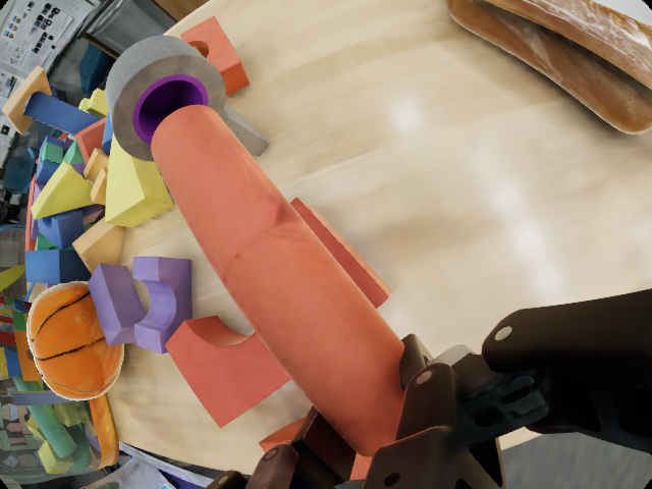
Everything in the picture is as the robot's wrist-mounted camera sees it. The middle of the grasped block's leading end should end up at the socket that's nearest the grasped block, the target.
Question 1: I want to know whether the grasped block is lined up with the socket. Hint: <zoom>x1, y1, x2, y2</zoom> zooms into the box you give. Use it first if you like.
<zoom>20, 50, 390, 420</zoom>
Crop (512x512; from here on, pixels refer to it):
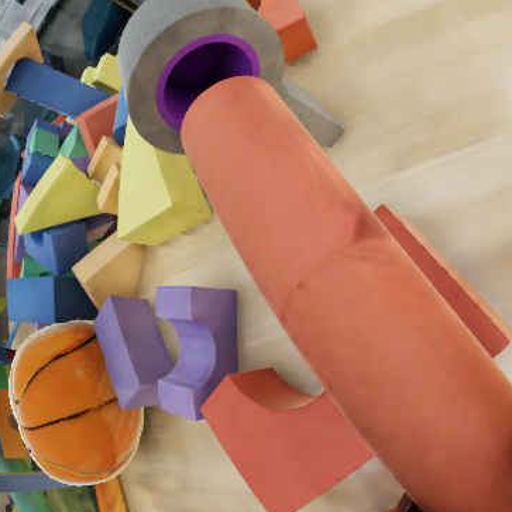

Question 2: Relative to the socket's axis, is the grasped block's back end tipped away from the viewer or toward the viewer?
Away

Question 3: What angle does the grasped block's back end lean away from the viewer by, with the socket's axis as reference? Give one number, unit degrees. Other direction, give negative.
+4

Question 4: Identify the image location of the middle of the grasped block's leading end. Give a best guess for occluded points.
(229, 121)

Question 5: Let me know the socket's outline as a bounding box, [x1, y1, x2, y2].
[163, 42, 252, 127]

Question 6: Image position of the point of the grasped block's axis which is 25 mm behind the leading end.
(257, 165)

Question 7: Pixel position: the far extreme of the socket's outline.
(228, 116)

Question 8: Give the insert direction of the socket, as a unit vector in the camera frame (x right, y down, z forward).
[-0.62, -0.74, 0.27]

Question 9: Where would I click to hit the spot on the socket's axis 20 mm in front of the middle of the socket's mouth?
(224, 110)

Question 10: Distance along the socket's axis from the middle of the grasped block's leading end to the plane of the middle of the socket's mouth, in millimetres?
27.6 mm

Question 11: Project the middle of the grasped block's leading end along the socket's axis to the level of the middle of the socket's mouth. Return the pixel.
(208, 86)
